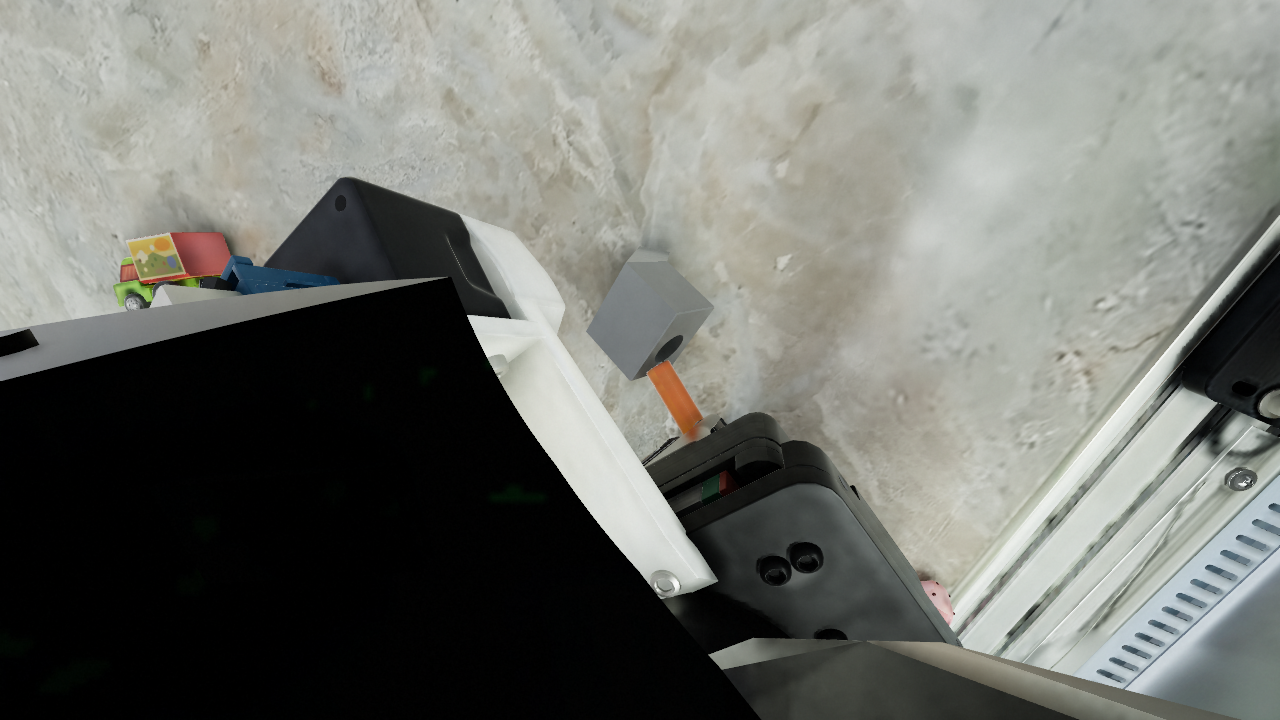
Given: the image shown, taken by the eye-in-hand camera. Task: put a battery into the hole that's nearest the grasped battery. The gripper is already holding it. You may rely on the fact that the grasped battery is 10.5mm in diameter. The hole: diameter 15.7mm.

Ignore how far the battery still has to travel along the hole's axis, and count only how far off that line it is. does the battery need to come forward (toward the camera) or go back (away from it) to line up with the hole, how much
back, 7.5 mm
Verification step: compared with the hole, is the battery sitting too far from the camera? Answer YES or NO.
NO
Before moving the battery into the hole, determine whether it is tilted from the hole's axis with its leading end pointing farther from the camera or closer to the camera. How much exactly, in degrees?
closer, 14°
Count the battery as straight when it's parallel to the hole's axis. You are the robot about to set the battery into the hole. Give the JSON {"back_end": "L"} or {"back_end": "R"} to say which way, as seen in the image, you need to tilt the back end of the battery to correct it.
{"back_end": "R"}
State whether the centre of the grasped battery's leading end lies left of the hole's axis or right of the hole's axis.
left
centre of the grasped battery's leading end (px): [656, 365]
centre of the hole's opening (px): [669, 349]
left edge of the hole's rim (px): [655, 362]
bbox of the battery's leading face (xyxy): [645, 358, 667, 372]
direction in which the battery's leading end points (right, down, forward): [-0.51, -0.85, 0.10]
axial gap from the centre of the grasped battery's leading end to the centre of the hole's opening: 4.1 mm
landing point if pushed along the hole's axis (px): [650, 358]
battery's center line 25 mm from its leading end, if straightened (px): [699, 411]
